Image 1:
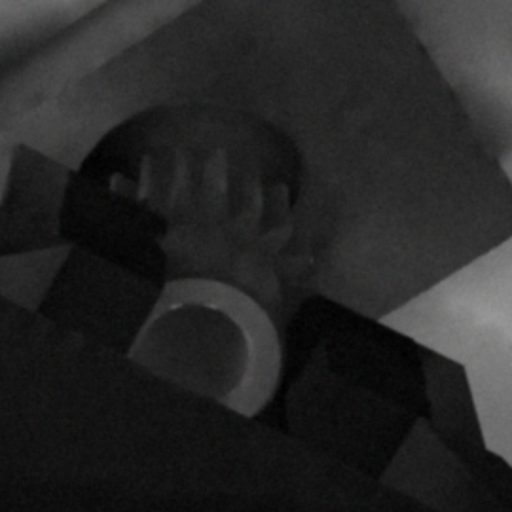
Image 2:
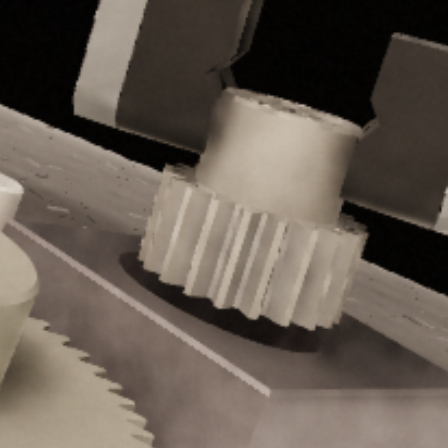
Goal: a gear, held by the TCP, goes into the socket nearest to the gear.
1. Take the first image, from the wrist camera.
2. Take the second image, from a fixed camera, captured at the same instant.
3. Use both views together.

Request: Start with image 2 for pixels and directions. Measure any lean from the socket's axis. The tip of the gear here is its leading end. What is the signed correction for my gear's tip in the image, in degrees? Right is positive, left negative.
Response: -5°
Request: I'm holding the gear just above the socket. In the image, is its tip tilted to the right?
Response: Yes
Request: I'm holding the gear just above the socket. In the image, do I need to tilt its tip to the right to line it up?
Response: No
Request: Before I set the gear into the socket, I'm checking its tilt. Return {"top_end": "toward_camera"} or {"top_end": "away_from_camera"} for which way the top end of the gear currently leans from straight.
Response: {"top_end": "toward_camera"}
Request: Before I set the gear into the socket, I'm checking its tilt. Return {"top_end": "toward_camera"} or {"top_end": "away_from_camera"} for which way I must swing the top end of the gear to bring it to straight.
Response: {"top_end": "away_from_camera"}
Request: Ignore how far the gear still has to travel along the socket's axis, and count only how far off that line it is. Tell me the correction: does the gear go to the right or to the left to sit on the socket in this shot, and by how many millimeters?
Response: To the left, 1 millimeter
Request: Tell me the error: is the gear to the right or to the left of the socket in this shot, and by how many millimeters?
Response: To the right, 1 millimeter
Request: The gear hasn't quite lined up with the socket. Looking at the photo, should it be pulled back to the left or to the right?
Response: It should be pulled back to the left.
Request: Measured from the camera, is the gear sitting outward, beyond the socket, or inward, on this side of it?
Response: Inward
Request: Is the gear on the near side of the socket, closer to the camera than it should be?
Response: Yes
